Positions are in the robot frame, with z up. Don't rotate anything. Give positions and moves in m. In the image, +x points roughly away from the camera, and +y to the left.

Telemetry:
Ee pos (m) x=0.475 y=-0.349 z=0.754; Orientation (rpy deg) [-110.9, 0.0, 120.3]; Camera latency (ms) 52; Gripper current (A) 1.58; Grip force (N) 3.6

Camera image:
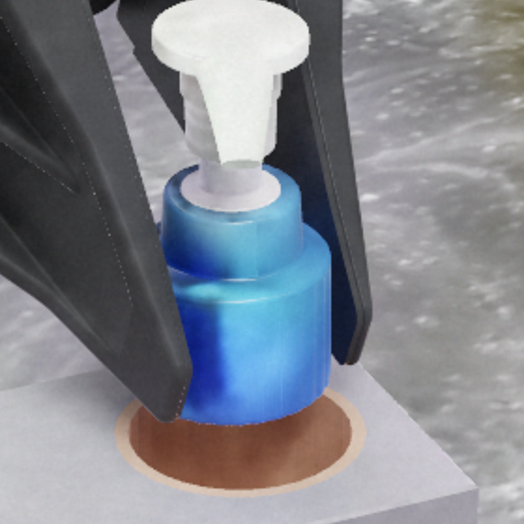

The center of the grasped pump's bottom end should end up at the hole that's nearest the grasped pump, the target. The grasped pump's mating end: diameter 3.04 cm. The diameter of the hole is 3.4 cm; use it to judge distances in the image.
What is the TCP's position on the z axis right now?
0.754

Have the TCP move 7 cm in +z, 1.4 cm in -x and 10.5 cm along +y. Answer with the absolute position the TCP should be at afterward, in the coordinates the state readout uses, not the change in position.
x=0.461 y=-0.244 z=0.824

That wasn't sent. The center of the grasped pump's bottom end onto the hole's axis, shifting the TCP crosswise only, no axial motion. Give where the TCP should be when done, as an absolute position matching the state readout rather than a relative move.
x=0.472 y=-0.350 z=0.754
